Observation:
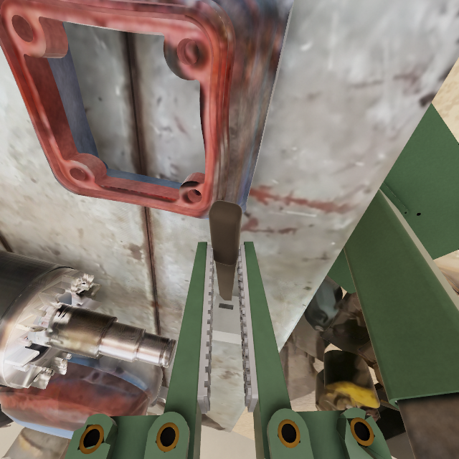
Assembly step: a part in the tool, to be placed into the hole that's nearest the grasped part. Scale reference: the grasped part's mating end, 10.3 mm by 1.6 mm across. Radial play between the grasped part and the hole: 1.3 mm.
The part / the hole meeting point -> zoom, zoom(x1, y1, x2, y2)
zoom(170, 240, 270, 340)
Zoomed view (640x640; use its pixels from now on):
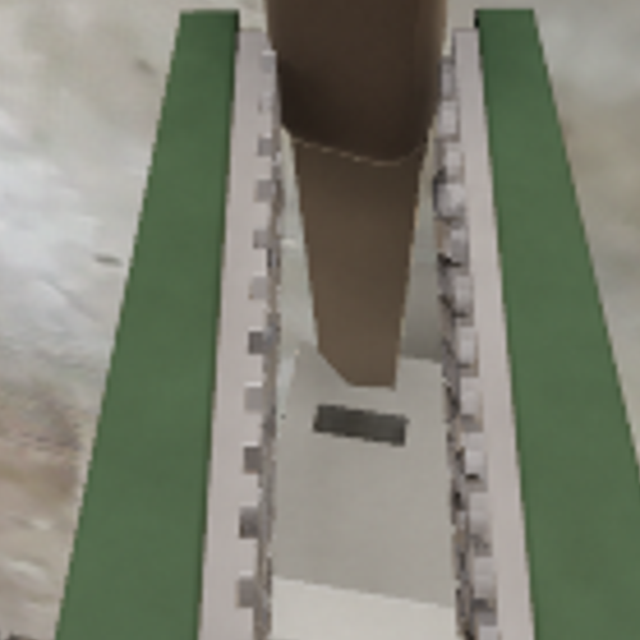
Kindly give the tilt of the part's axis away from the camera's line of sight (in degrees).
17.5
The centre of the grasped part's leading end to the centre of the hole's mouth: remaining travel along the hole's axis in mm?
14 mm
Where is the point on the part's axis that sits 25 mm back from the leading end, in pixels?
[356, 314]
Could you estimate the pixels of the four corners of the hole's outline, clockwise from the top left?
[318, 402], [408, 417], [403, 446], [312, 431]
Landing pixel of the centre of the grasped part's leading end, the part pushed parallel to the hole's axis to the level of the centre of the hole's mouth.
[361, 421]
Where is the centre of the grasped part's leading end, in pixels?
[357, 381]
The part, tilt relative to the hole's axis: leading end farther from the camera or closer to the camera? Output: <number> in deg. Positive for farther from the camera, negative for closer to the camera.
4.6
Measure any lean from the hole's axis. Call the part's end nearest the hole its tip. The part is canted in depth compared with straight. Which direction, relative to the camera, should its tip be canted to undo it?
Toward the camera
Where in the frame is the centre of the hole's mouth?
[360, 424]
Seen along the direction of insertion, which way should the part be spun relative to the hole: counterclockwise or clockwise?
It should be spun counterclockwise.
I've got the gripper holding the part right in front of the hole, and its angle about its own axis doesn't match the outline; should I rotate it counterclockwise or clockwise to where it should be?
Rotate it 6.3° counterclockwise.
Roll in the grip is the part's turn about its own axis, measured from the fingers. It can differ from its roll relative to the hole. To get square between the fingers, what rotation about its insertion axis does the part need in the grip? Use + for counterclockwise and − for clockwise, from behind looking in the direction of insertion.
17.0°
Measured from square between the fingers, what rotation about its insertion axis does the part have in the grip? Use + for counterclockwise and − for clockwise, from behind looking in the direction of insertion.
-17.0°
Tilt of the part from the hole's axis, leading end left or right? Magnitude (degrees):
1.6 degrees left
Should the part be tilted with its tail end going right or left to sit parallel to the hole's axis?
Left
